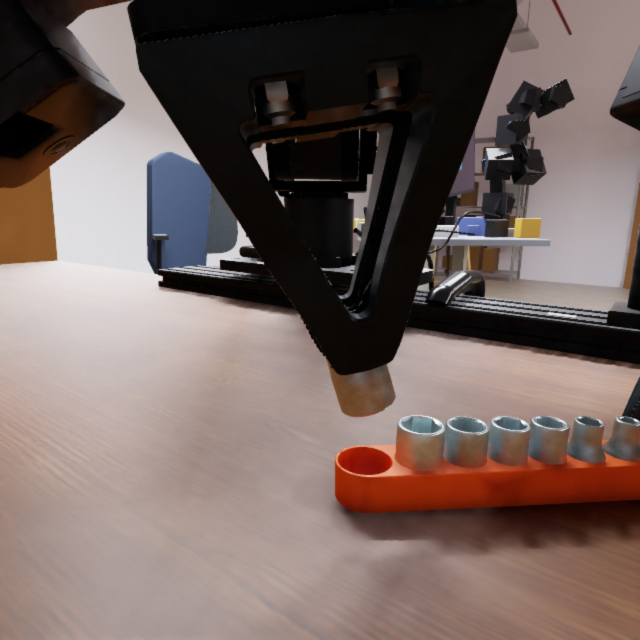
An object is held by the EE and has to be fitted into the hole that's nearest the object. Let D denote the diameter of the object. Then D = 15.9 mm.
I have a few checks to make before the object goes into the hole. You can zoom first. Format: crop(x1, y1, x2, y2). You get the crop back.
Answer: crop(300, 340, 460, 500)
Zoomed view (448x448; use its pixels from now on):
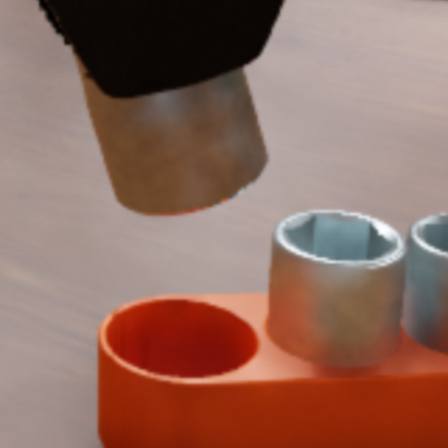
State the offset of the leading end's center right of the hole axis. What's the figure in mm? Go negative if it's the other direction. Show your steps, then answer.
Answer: Leading end at (192, 177), hole at (181, 336)
Gap along the axis ≈ 19.3 mm
Pushed straight in, it lands at (185, 352)
Its miss has a component of 4.3 px right
Scale that way ≈ 9.62 px/mm
Offset = 4.3 / 9.62 = 0.4 mm
Answer: 0.4
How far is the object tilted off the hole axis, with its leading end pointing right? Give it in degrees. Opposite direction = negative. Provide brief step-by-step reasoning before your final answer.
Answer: Leading end at (192, 177)
10 mm back along its center line: (165, 87)
If it were straight, that would be at (195, 82)
The difference has a component of 30.3 px left
At about 10.2 px/mm, that's 30.3 / 10.2 = 3.0 mm
Its rear end leans asin(3.0 / 10) = 17° that way, so its leading end points right
Answer: 17
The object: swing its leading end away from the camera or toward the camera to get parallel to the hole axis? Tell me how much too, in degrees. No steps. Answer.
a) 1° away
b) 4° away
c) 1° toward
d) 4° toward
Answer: d
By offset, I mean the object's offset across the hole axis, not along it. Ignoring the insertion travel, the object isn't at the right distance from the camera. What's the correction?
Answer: Move it farther from the camera.
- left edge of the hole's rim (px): (105, 331)
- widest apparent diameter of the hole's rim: 151 px
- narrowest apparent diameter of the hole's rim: 76 px
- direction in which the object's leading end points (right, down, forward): [0.29, 0.93, 0.24]
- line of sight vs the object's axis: 65°
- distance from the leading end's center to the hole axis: 3.2 mm
